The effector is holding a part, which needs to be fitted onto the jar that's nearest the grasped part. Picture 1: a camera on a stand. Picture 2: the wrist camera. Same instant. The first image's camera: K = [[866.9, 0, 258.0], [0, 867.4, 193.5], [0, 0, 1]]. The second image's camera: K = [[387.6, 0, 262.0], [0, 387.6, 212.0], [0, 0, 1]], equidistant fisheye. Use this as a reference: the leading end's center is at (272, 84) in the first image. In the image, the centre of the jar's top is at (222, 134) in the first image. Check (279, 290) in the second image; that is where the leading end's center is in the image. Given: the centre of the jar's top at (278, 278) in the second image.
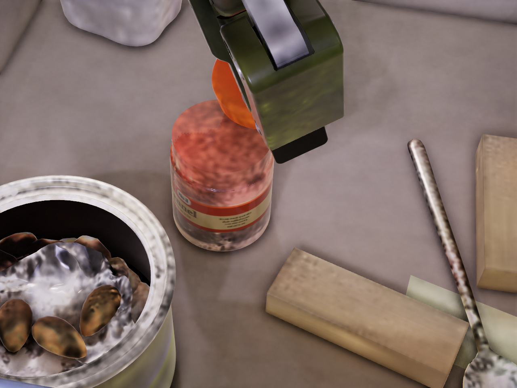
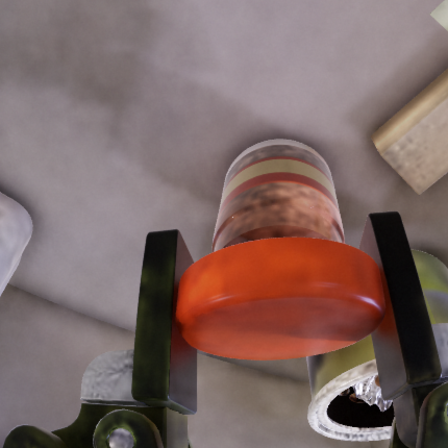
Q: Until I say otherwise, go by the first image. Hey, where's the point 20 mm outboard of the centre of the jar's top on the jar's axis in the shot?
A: (222, 98)

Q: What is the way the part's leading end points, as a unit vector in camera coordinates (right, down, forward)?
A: [0.23, 0.52, 0.82]

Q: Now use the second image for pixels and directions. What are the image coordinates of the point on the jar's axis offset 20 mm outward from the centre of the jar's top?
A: (281, 334)

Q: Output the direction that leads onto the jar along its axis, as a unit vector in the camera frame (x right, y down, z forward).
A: [-0.01, -0.60, 0.80]

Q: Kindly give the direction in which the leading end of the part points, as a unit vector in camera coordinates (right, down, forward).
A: [-0.04, -0.81, 0.59]

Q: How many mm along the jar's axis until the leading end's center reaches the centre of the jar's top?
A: 22.1 mm

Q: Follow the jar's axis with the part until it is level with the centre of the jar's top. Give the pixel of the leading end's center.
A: (276, 225)

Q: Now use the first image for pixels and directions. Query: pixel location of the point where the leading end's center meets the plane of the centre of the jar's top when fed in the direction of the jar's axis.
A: (269, 124)

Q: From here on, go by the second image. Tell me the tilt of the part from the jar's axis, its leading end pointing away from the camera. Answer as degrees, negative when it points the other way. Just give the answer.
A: -16.8

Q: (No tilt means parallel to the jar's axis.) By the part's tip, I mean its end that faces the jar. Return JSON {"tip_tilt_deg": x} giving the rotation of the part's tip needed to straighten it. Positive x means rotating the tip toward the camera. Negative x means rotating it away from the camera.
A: {"tip_tilt_deg": -16.8}

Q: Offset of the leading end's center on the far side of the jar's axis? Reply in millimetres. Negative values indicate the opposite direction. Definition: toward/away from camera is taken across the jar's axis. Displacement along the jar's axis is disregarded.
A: -19.9

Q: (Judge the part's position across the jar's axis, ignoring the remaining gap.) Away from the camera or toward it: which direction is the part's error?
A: Toward the camera.

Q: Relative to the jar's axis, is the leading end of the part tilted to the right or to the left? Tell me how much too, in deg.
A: left, 1.1 deg
